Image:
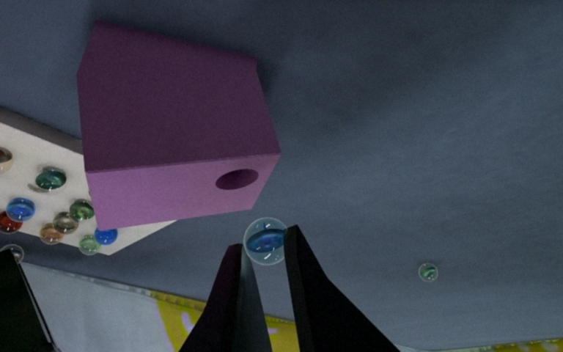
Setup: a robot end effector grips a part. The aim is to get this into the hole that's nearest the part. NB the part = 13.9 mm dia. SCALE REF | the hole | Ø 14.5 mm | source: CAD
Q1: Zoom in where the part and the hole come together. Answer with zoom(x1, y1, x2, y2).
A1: zoom(170, 120, 340, 290)
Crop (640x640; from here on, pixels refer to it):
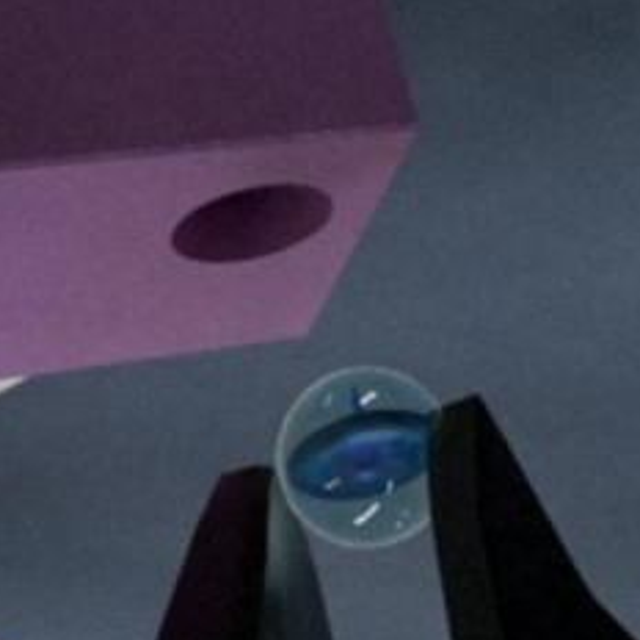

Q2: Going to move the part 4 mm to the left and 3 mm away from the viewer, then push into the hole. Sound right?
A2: Not yet. Swing the part's back end 15.6 degrees away from the viewer, pivoting on its leading end. Then make that move, and slide it straight in.
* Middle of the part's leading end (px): (347, 384)
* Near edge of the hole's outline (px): (242, 189)
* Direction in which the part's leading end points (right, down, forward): [-0.24, -0.74, 0.63]
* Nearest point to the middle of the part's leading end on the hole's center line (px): (299, 410)
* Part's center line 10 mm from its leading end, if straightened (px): (378, 502)
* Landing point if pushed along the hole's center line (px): (297, 197)
